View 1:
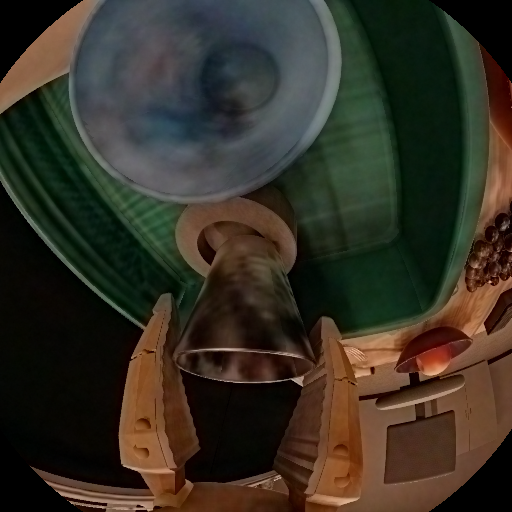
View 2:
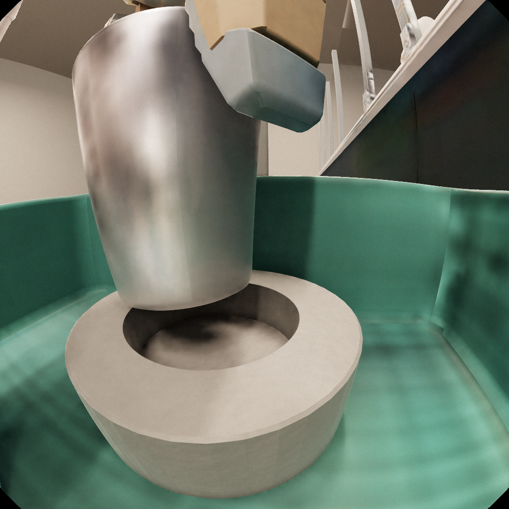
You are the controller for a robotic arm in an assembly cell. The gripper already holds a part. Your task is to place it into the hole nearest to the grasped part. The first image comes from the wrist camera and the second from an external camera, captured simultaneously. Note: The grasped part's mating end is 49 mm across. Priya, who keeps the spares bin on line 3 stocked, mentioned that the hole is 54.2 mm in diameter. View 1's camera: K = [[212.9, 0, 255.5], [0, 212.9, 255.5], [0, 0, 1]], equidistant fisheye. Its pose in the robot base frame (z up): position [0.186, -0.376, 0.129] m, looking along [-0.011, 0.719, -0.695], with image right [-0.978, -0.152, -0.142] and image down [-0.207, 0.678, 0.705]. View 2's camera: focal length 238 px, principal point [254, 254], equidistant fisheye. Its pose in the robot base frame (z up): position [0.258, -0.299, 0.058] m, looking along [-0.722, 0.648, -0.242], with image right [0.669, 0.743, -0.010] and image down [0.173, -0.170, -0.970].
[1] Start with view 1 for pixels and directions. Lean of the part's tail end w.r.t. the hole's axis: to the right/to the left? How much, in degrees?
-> 7° right

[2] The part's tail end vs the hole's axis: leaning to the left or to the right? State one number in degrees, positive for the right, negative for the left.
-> 7

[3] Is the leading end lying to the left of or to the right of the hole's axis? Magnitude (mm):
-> 11.7 mm right

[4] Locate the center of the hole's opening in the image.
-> [233, 251]

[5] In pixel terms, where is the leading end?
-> [248, 257]

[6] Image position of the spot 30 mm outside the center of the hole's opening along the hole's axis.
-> [222, 285]

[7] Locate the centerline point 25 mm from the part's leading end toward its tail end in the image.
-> [247, 287]

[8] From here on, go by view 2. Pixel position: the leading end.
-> [186, 288]

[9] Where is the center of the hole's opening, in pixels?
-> [209, 311]

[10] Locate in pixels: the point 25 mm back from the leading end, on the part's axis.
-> [175, 214]

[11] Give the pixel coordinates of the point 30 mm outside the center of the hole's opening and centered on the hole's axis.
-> [203, 212]

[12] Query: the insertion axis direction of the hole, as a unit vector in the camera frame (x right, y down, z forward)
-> [0.01, 0.97, 0.24]

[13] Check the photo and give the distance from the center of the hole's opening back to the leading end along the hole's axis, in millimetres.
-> 4.3

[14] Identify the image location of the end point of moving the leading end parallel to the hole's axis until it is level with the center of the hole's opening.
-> [187, 300]

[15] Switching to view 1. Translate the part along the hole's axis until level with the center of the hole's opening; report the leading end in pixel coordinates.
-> [249, 253]
